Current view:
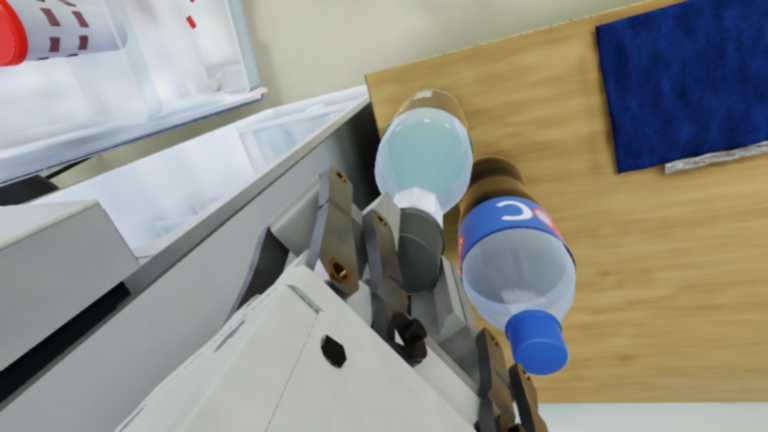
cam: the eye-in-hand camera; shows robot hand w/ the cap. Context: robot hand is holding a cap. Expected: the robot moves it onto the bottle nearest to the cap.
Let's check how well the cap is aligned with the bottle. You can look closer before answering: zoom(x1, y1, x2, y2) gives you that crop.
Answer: zoom(360, 190, 470, 300)
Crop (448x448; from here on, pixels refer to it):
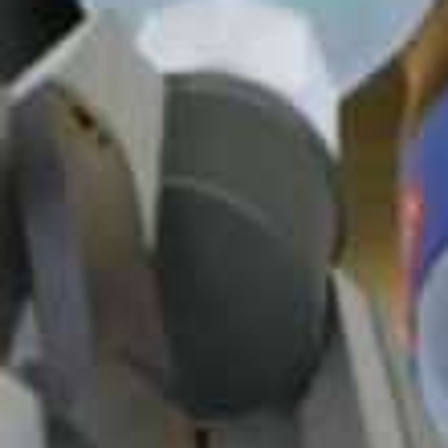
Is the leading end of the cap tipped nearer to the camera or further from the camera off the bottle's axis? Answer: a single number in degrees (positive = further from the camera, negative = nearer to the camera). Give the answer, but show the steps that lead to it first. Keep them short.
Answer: Leading end at (201, 205)
20 mm back along its center line: (176, 282)
If it were straight, that would be at (186, 292)
The difference has a component of 7.1 px nearer to the camera
At about 6.95 px/mm, that's 7.1 / 6.95 = 1.0 mm
Its rear end leans asin(1.0 / 20) = 3° that way, so its leading end points further from the camera
Answer: 3
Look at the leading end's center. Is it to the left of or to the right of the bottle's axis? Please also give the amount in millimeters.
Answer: 0.8 mm left
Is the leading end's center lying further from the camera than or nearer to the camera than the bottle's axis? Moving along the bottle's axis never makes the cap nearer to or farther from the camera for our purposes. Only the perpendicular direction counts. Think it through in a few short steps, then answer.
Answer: Leading end at (201, 205), bottle at (215, 162)
Gap along the axis ≈ 3.0 mm
Pushed straight on, it lands at (204, 193)
Its miss has a component of 32.3 px further from the camera
Scale that way ≈ 6.52 px/mm
Offset = 32.3 / 6.52 = 5.0 mm
Answer: Further
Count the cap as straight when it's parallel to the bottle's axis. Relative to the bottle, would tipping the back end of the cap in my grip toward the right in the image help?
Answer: Yes
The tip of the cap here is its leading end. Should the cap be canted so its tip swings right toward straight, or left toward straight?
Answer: Left
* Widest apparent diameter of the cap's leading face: 290 px
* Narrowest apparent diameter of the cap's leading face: 251 px
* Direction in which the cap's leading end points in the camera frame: [0.22, -0.40, 0.89]
